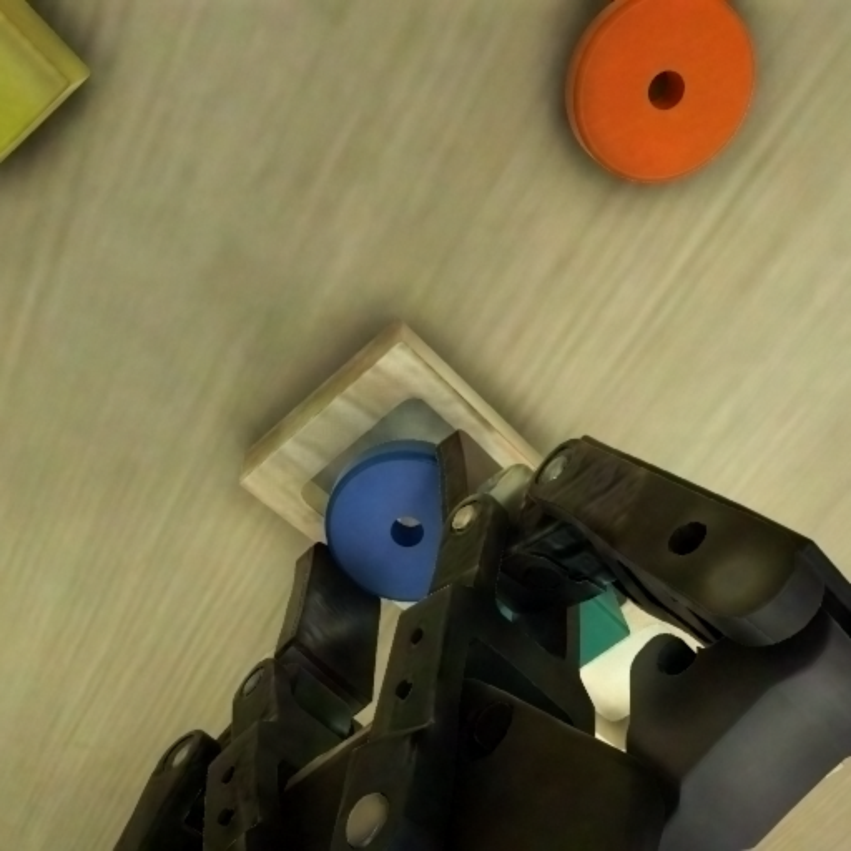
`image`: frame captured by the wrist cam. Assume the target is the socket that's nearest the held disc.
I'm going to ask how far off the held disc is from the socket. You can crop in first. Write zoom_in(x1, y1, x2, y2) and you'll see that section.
zoom_in(180, 360, 540, 720)
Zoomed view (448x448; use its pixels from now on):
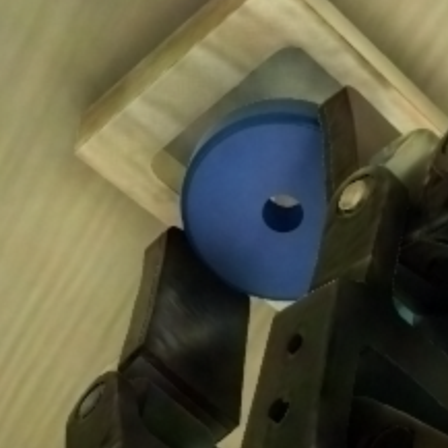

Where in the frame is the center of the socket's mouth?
(284, 163)

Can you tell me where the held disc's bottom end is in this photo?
(286, 188)

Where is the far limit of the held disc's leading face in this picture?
(295, 276)

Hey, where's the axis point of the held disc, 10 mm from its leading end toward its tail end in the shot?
(282, 213)

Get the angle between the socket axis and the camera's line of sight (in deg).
34°

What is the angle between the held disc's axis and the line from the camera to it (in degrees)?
26°

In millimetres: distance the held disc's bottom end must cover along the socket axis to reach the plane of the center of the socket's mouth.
10.6 mm

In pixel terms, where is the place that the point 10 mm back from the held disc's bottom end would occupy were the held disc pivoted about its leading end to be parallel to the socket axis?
(290, 220)

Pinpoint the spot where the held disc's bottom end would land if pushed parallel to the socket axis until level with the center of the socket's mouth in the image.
(282, 157)

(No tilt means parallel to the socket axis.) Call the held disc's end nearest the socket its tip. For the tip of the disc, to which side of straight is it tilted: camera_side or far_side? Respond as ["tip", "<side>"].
["tip", "far_side"]

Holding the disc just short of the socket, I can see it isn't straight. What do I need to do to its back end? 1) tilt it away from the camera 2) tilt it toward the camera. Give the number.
1

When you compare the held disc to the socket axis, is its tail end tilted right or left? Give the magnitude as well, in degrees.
Left, 7°

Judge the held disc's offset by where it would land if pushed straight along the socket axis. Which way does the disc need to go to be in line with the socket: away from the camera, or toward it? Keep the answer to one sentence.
It needs to go away from the camera.

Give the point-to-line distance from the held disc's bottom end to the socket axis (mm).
1.6 mm
